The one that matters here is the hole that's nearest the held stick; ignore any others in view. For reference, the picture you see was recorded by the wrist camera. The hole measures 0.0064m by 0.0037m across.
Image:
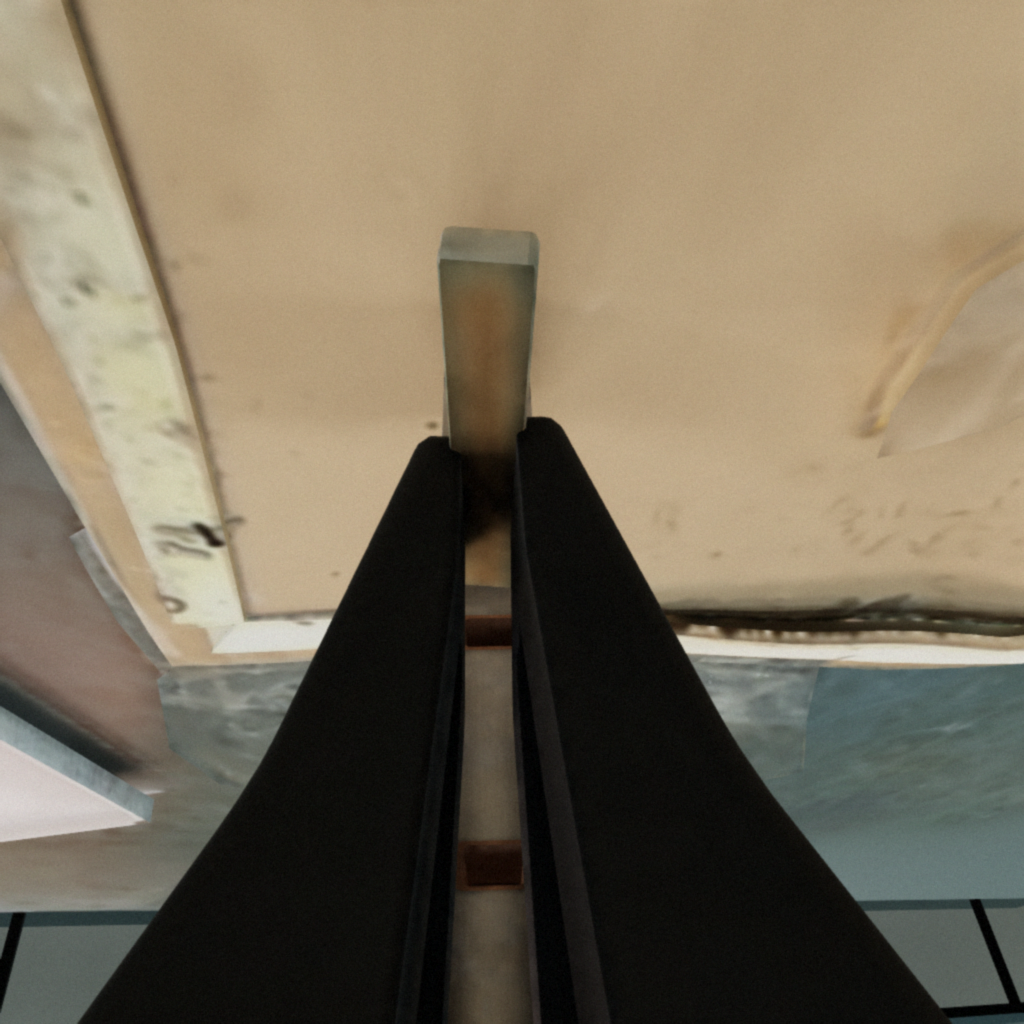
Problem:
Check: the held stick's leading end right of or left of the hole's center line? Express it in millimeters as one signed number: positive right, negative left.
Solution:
-0.3
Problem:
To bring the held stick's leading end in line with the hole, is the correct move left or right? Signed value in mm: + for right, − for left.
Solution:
0.3
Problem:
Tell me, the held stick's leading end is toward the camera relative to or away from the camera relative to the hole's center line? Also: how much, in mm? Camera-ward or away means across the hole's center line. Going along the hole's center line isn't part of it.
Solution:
0.2 mm away
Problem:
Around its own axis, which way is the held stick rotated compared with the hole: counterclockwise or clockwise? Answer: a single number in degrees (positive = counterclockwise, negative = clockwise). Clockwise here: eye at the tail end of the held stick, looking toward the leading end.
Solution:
-5
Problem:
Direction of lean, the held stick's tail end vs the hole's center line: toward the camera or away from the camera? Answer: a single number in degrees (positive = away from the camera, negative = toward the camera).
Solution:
-7
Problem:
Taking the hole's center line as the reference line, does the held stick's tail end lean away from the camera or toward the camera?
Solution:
toward
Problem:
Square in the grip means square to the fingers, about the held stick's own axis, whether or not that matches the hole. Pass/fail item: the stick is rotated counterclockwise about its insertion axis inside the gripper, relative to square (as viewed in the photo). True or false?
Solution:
False
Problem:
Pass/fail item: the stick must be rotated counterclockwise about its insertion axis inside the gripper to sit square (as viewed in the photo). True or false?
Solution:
True
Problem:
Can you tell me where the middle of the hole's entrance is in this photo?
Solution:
[491, 632]
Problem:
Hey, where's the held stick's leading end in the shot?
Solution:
[487, 575]
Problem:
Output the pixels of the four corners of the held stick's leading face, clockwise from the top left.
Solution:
[461, 560], [515, 563], [513, 590], [458, 586]
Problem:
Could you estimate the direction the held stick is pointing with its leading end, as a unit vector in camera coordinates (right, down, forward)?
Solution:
[-0.03, 0.49, 0.87]
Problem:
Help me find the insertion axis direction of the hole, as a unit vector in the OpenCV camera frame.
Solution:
[-0.01, 0.60, 0.80]
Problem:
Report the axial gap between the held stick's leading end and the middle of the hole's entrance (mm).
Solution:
11.9
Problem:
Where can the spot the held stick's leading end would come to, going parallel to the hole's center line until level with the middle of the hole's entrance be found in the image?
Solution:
[488, 630]
